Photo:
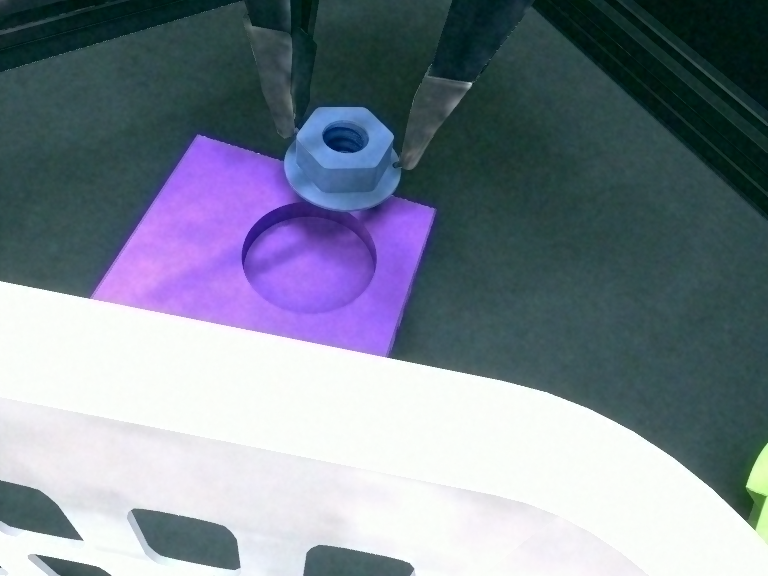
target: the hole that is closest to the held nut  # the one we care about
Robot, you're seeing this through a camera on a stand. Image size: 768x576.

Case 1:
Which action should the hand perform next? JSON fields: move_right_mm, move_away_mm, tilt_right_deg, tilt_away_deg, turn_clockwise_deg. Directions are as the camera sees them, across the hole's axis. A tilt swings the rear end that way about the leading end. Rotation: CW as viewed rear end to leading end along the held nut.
{"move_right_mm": -8.0, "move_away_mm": -22.5, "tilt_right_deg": 0, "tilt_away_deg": -3, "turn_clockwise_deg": 0}
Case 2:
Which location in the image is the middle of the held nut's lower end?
(343, 168)
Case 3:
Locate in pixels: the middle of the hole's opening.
(310, 254)
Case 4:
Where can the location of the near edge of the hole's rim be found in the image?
(305, 313)
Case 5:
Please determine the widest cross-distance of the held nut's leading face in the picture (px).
117
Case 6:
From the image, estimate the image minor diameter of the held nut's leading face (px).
84
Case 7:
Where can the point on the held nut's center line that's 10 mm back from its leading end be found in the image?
(345, 142)
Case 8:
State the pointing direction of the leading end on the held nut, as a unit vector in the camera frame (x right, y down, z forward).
[-0.12, 0.56, 0.82]
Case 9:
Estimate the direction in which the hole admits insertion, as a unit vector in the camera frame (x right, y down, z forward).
[-0.11, 0.51, 0.85]
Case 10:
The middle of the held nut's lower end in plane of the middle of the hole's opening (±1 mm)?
No
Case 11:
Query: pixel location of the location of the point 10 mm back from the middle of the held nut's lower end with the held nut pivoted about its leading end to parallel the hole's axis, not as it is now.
(345, 144)
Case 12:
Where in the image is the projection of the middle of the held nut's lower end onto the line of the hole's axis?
(310, 229)
